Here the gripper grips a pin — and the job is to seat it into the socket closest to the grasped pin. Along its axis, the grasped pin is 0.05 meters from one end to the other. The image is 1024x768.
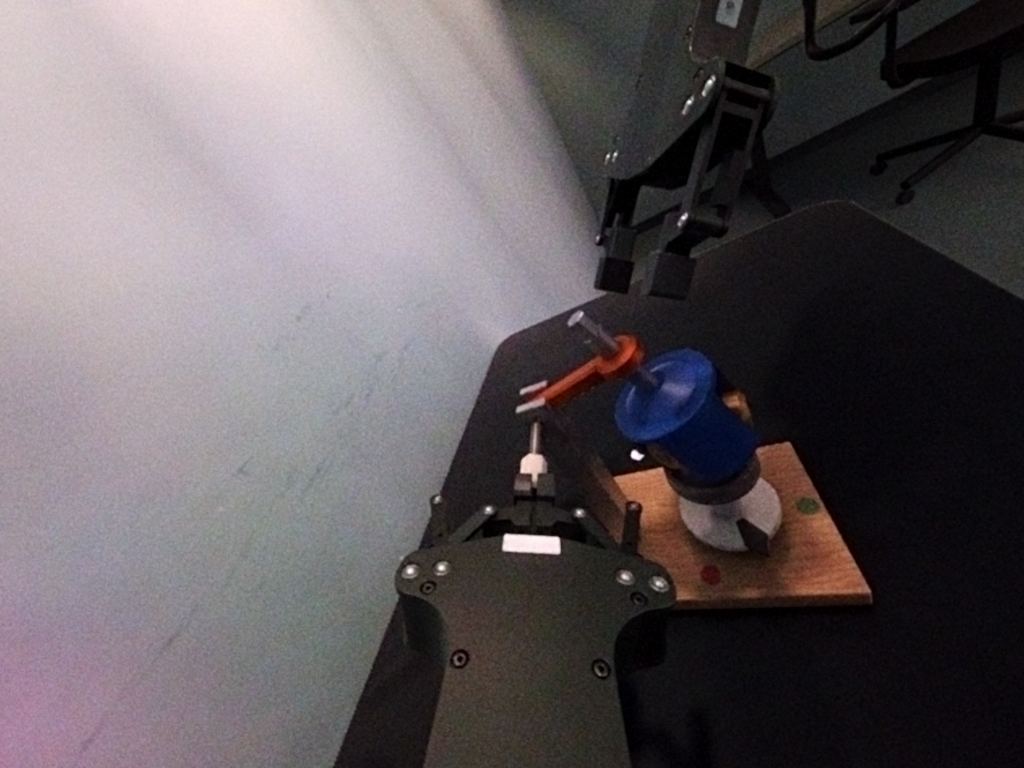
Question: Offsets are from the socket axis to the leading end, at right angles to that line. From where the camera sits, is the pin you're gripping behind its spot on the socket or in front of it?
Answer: Behind
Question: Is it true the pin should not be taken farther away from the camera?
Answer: Yes
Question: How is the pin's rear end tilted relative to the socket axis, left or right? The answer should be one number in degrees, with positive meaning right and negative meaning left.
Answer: 4
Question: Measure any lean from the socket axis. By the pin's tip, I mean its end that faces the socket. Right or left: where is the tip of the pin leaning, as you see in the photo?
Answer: left
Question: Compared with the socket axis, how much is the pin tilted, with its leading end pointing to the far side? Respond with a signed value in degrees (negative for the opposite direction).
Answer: 3
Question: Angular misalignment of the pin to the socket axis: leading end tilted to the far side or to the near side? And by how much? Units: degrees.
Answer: 3 degrees to the far side
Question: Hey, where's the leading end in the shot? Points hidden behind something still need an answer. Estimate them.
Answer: (536, 425)
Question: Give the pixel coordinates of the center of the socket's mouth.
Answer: (537, 419)
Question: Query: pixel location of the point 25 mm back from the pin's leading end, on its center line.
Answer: (534, 456)
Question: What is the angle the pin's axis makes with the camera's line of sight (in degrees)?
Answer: 45
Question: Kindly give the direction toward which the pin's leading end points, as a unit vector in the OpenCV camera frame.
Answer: [0.10, -0.62, 0.78]
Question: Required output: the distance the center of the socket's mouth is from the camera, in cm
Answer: 22.0 cm
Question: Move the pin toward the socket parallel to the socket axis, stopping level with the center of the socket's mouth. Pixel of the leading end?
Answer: (536, 423)
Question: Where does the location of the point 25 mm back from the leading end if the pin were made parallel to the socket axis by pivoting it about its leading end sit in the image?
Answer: (531, 457)
